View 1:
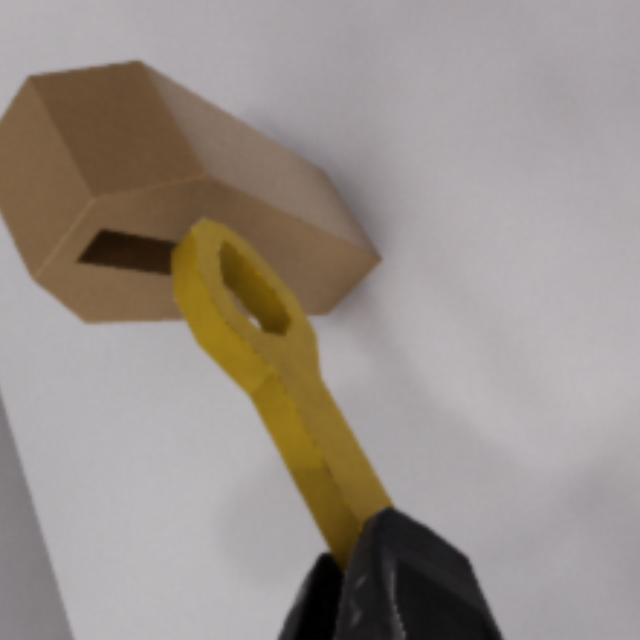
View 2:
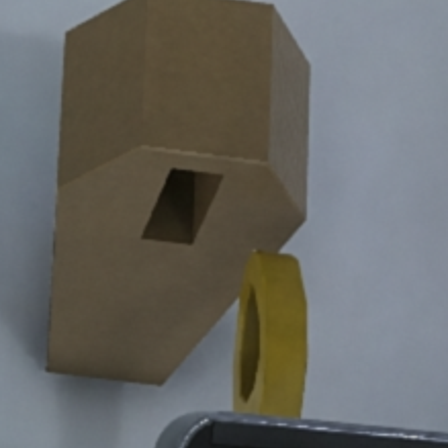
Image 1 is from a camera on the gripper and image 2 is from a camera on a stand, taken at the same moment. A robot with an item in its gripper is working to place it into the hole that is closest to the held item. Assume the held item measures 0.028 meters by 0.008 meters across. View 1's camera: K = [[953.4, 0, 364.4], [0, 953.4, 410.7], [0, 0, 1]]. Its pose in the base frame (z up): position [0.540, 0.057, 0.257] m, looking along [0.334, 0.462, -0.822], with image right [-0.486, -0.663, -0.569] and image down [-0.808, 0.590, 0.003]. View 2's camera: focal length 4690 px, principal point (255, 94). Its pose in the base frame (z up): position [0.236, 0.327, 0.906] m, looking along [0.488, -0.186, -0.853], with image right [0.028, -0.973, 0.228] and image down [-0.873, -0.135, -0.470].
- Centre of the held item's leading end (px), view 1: (202, 233)
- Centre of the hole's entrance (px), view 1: (143, 254)
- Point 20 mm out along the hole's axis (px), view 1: (181, 324)
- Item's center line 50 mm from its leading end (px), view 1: (306, 424)
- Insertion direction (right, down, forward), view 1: [-0.49, -0.81, 0.33]
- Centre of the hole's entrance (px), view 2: (181, 207)
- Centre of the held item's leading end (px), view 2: (269, 259)
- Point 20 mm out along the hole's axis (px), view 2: (178, 298)
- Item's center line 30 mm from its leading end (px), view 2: (269, 394)
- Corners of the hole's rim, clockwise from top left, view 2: (171, 168), (224, 174), (192, 245), (140, 238)
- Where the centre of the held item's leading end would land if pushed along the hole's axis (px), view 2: (270, 214)
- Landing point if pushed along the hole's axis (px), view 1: (182, 199)
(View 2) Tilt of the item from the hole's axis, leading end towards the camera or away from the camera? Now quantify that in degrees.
Away, 3 degrees
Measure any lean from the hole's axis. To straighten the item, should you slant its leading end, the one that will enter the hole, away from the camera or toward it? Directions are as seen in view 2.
toward
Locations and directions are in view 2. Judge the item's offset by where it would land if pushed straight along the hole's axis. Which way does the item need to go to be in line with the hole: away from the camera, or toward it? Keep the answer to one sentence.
It needs to go toward the camera.
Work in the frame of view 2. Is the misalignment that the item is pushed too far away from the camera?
Yes
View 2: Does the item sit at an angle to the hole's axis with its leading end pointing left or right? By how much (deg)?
Left, 2 degrees
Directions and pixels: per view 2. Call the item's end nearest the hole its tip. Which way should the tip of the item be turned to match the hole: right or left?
Right
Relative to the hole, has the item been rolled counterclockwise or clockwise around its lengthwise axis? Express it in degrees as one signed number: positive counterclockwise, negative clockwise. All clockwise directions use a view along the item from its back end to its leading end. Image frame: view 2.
-1
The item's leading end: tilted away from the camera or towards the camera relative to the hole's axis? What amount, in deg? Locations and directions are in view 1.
Away, 3 degrees
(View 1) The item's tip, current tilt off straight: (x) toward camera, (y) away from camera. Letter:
y
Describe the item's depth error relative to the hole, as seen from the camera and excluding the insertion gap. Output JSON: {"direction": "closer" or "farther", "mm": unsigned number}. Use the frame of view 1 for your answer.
{"direction": "closer", "mm": 11.3}
